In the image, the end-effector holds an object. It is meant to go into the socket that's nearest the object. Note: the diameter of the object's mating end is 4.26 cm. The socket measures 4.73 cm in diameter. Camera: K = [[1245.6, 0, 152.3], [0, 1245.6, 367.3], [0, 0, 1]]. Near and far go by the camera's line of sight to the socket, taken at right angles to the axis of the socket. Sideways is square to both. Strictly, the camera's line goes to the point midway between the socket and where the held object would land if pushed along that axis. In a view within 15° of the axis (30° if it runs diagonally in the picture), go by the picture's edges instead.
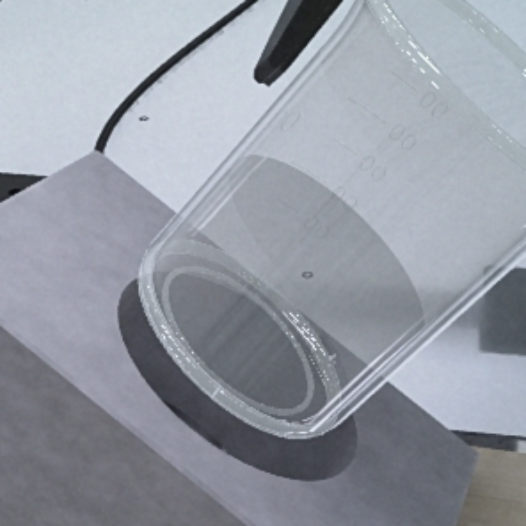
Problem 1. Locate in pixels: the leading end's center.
[235, 342]

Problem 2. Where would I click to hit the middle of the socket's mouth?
[240, 370]

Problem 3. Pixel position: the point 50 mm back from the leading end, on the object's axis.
[451, 122]

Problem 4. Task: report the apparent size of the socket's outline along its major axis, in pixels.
286 px

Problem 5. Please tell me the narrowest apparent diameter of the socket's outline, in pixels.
139 px

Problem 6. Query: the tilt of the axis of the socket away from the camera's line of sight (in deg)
61°

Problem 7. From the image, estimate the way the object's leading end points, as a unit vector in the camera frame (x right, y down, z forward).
[-0.59, 0.62, 0.52]

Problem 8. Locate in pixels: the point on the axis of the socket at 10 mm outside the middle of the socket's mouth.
[274, 328]

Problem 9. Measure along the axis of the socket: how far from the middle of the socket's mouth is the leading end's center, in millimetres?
3.4 mm

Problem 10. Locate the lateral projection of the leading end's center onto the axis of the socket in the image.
[252, 355]

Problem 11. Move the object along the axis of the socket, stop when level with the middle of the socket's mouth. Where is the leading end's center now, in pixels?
[224, 356]

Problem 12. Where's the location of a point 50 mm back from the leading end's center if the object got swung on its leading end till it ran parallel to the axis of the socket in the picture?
[425, 101]

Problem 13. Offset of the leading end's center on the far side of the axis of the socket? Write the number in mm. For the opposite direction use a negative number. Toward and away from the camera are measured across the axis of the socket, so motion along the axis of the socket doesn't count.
0.2

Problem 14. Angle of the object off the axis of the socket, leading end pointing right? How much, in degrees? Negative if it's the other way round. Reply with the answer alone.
-6

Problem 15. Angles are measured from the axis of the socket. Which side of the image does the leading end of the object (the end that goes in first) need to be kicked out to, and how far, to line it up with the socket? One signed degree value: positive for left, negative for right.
-6°

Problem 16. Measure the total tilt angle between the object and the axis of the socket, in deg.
6°
